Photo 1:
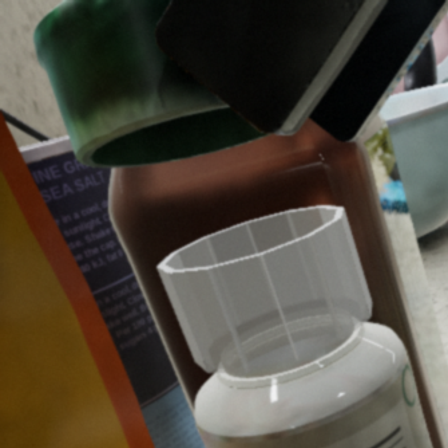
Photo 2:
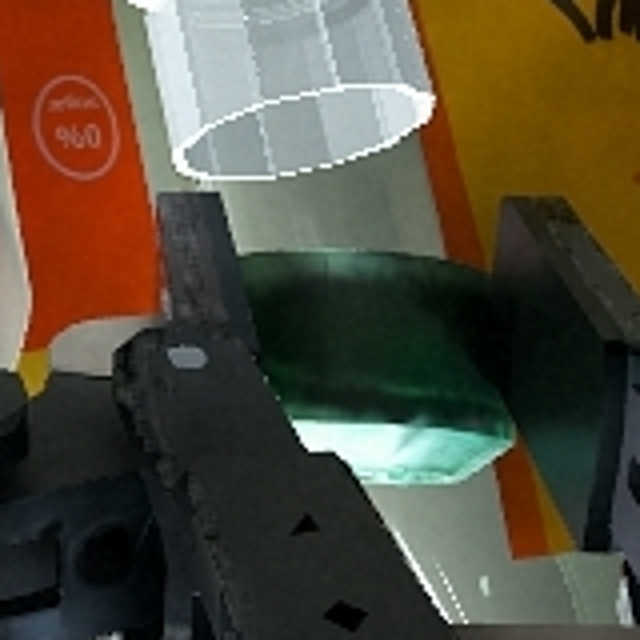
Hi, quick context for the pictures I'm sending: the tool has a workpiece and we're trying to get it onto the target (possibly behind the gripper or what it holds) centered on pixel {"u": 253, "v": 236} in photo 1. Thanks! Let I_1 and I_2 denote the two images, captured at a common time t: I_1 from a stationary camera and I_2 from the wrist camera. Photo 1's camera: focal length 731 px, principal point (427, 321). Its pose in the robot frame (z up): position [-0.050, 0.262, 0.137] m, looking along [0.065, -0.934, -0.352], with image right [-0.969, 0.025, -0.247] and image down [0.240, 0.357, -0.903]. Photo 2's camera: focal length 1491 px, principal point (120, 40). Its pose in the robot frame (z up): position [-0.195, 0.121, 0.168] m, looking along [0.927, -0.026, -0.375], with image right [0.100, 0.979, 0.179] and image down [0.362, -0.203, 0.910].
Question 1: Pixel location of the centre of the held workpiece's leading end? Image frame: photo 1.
(201, 137)
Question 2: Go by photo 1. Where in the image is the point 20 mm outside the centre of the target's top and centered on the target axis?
(213, 122)
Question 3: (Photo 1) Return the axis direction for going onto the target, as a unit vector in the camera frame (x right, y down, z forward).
[0.25, 0.90, 0.35]
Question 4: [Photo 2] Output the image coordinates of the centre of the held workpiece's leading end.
(337, 280)
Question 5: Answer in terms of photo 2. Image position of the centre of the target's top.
(302, 135)
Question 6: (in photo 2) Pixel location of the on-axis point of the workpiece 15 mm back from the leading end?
(339, 405)
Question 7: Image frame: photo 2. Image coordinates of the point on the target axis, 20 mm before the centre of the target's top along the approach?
(339, 291)
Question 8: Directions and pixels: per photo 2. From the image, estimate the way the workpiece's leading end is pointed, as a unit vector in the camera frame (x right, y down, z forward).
[0.04, -0.94, 0.33]
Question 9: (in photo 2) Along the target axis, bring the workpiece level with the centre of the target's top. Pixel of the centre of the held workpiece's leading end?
(304, 141)
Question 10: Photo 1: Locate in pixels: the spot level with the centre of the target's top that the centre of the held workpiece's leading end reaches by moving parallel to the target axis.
(238, 240)
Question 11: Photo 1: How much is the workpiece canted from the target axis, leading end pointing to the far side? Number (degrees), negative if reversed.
-12.7
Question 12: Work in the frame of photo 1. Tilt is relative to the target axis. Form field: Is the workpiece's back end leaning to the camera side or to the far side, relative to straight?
The back end leans 12.7° to the far side.
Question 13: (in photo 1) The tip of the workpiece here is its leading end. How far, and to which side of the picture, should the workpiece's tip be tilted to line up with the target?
1.9° to the right
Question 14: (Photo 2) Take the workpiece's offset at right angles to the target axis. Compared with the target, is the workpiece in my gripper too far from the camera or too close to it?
It's too far from the camera.
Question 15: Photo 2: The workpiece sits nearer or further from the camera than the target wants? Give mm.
Further, 2.7 mm.
